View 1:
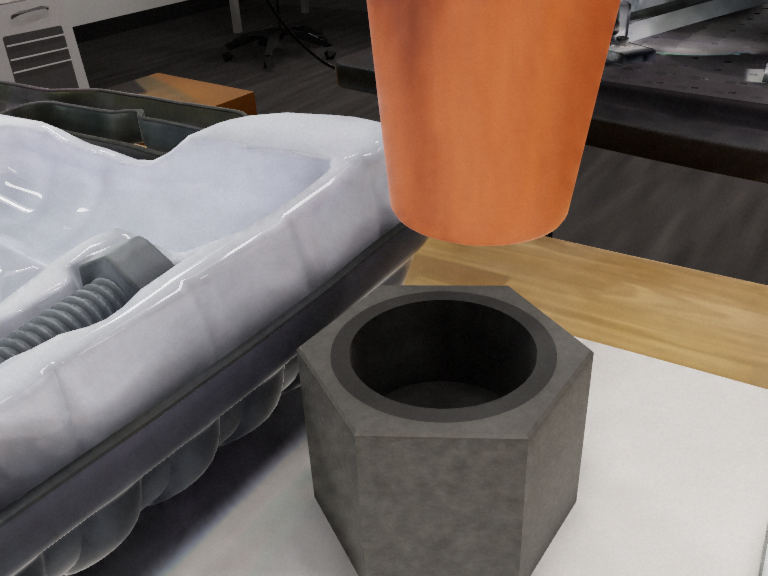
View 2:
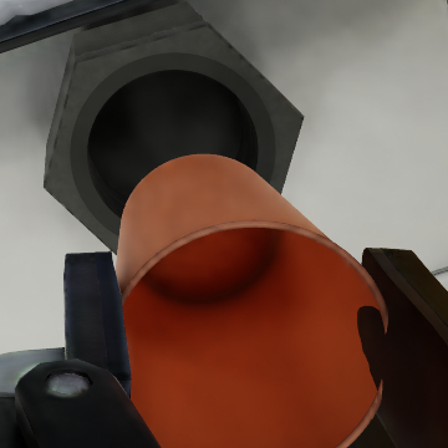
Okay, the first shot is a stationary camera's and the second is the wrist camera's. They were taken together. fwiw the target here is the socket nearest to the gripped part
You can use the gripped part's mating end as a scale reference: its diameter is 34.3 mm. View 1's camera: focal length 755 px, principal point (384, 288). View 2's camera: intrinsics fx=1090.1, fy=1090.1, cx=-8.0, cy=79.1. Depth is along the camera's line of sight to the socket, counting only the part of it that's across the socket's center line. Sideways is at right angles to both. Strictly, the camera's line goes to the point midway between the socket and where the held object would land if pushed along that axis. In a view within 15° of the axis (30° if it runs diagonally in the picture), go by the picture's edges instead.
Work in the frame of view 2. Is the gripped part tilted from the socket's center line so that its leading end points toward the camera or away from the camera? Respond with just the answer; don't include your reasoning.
toward
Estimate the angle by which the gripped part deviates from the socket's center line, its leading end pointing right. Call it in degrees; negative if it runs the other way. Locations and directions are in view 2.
0
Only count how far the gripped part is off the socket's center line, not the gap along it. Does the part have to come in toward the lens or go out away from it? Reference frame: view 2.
in
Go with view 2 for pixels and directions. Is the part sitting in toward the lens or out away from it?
out
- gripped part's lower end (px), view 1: (477, 208)
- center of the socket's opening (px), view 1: (442, 348)
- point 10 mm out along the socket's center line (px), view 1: (442, 304)
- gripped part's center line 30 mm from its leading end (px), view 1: (489, 24)
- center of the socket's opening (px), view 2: (172, 153)
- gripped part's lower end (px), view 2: (199, 228)
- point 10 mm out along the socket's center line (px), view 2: (176, 165)
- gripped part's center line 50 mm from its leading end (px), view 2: (248, 351)
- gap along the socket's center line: 31.2 mm
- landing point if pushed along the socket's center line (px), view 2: (182, 182)
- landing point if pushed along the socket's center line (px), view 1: (474, 358)
